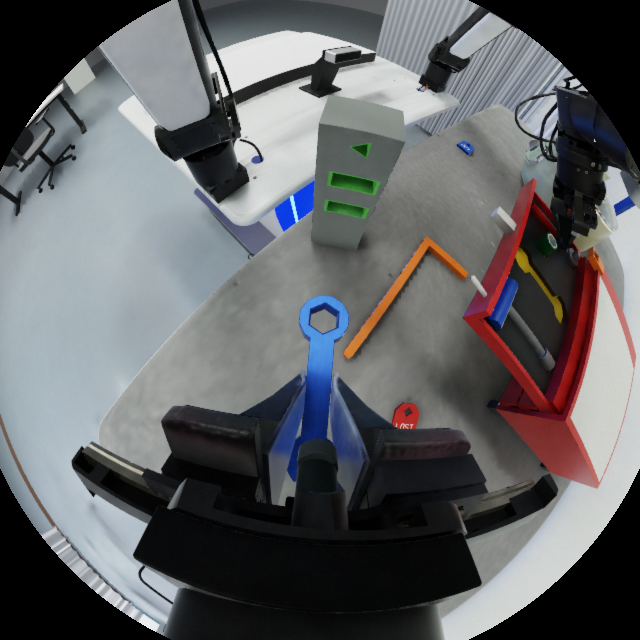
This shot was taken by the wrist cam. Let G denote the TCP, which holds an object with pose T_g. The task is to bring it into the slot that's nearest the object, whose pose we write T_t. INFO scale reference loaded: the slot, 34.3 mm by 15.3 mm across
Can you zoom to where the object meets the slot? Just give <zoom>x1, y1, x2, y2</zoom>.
<zoom>180, 70, 570, 460</zoom>
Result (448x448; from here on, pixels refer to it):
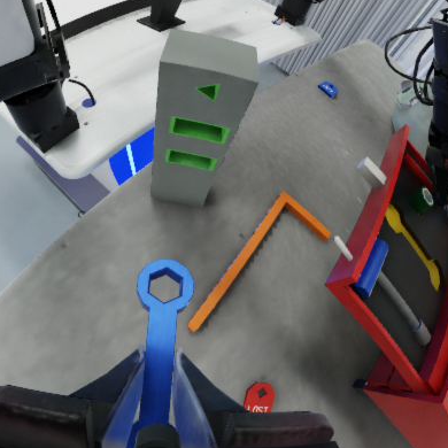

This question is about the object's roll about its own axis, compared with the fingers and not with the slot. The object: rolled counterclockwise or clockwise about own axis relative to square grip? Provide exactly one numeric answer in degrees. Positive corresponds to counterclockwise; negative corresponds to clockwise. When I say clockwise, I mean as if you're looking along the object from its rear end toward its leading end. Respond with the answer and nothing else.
-1

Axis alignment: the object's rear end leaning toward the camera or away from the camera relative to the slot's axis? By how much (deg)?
toward, 9 degrees

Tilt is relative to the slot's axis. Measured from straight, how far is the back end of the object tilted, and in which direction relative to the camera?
9°, toward the camera

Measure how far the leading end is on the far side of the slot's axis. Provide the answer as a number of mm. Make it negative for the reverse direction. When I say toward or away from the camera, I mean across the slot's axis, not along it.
0

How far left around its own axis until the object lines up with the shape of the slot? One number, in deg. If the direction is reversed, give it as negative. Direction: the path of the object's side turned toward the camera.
-2

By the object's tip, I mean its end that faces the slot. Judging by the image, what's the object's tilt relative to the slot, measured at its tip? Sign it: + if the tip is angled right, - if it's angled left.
-5°

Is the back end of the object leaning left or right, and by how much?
Right, 5°

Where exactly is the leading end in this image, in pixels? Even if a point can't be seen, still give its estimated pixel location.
(167, 263)

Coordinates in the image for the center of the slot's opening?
(198, 130)

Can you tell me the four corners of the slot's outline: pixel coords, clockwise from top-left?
(175, 117), (226, 128), (220, 142), (172, 132)

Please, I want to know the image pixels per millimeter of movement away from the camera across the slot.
0.9

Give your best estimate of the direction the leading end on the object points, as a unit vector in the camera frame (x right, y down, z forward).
[0.09, -0.94, 0.33]

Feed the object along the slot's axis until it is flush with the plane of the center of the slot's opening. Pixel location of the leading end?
(190, 128)

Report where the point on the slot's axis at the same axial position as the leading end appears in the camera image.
(177, 264)

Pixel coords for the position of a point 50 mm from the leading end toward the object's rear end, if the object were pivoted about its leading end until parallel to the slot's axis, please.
(151, 354)

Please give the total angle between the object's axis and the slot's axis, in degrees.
10 degrees
